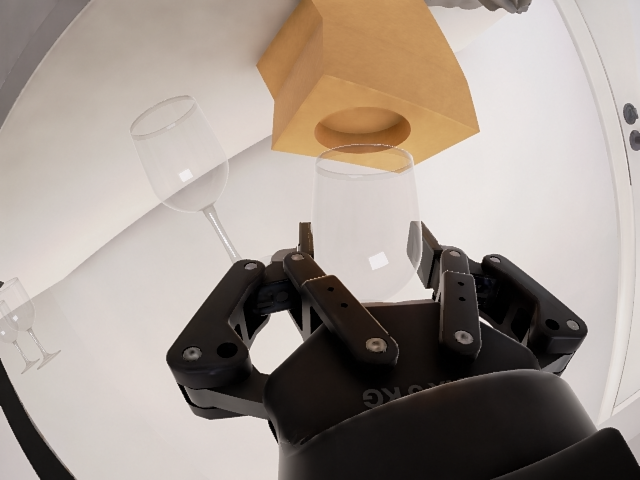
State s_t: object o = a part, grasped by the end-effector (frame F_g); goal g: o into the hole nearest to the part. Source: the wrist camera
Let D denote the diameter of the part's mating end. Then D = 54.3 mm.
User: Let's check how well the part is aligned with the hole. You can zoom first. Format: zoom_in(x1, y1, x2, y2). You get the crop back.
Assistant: zoom_in(210, 50, 490, 330)
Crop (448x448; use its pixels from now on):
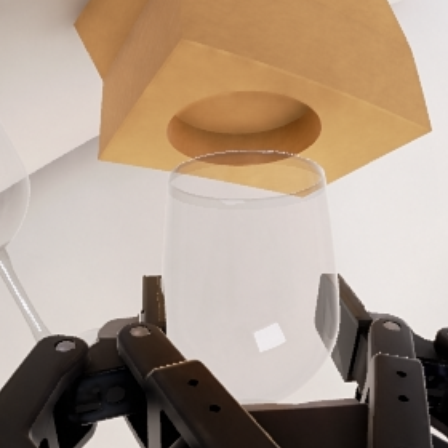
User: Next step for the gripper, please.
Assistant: Swing the part's tail end 6° toward the camera, pivoting on its leading end. Move the part 6 mm away from the camera. Then guide it straight in.
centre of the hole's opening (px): (244, 133)
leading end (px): (246, 177)
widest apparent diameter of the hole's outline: 154 px
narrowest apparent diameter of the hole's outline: 75 px
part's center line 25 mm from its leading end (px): (248, 251)
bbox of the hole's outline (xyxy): [166, 91, 321, 165]
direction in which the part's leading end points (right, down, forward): [-0.01, -1.00, 0.06]
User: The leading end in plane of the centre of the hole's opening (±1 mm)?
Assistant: no
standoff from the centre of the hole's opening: 20 mm
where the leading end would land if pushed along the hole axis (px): (242, 125)
